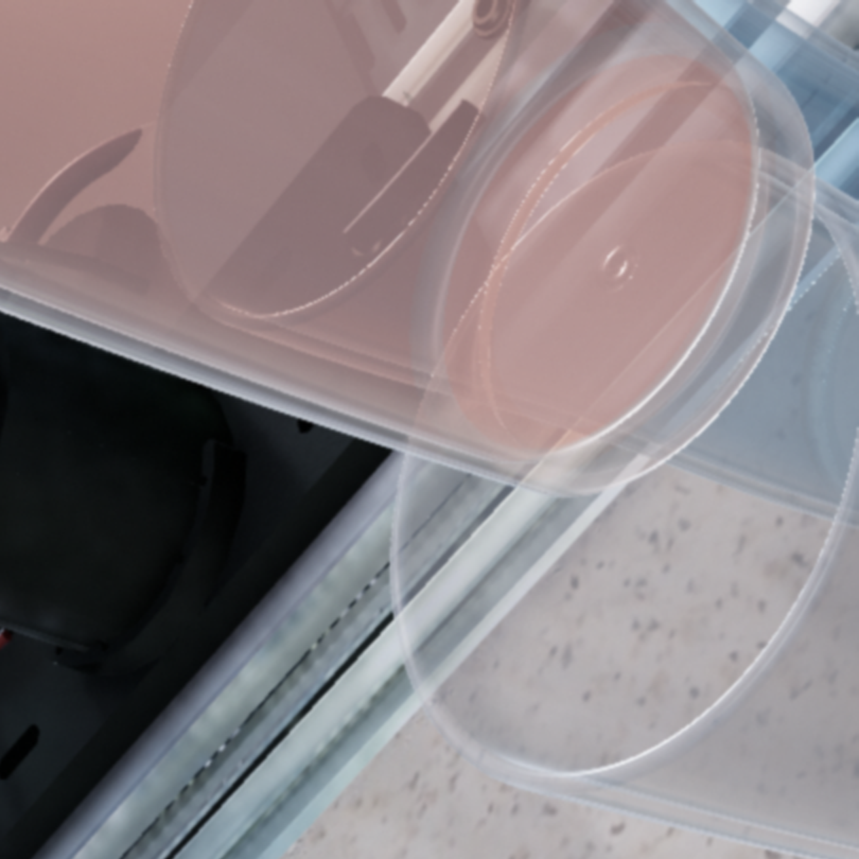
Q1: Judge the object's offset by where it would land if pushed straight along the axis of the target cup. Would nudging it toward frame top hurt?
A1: Yes
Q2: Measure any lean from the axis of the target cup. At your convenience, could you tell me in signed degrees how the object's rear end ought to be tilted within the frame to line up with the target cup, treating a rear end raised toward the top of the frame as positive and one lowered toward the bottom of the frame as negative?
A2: -4°
